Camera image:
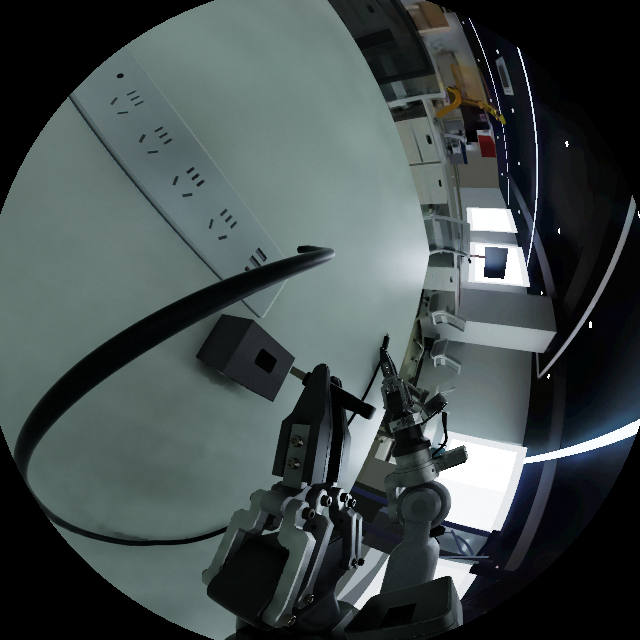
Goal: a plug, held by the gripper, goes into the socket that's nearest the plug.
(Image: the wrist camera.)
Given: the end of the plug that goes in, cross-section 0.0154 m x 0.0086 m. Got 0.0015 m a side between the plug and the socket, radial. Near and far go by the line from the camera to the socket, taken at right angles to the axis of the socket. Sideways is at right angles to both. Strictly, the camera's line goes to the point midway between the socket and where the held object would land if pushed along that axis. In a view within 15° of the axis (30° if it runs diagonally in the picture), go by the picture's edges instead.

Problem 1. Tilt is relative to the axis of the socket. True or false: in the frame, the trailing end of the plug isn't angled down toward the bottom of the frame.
False
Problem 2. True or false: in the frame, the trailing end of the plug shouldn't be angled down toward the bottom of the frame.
True
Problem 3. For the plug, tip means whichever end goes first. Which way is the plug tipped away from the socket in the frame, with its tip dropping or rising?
rising
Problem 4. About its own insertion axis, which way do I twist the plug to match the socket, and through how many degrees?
Clockwise, through 8 degrees.
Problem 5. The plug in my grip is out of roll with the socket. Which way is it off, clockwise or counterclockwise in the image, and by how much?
Counterclockwise, by 8°.
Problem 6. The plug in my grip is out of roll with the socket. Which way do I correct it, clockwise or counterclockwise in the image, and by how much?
Clockwise, by 8°.
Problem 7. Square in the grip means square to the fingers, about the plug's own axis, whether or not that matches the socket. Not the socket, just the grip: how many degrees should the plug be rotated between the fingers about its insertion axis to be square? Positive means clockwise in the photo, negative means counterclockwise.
8°
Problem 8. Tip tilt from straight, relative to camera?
2° away from the camera.
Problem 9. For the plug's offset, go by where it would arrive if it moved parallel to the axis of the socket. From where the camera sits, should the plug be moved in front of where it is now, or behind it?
in front
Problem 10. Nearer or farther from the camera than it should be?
farther
